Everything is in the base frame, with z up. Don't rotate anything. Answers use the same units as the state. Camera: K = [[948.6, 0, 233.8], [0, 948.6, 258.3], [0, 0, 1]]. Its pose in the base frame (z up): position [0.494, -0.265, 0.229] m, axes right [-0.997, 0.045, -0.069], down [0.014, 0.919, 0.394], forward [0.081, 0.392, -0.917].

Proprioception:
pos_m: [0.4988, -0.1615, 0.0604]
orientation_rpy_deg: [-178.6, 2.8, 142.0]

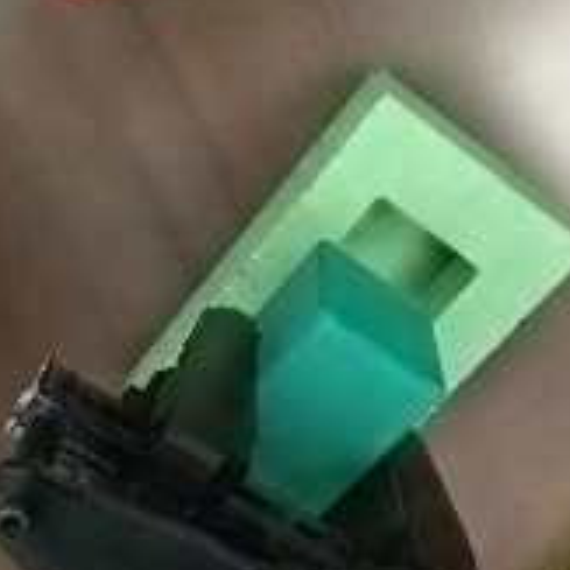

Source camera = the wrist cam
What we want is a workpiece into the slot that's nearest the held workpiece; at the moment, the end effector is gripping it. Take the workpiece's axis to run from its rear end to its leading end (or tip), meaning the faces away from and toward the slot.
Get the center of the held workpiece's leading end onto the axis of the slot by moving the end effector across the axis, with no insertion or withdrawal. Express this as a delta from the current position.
[-0.0132, 0.0016, 0.0000]
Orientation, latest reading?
[-178.6, 2.8, 142.0]
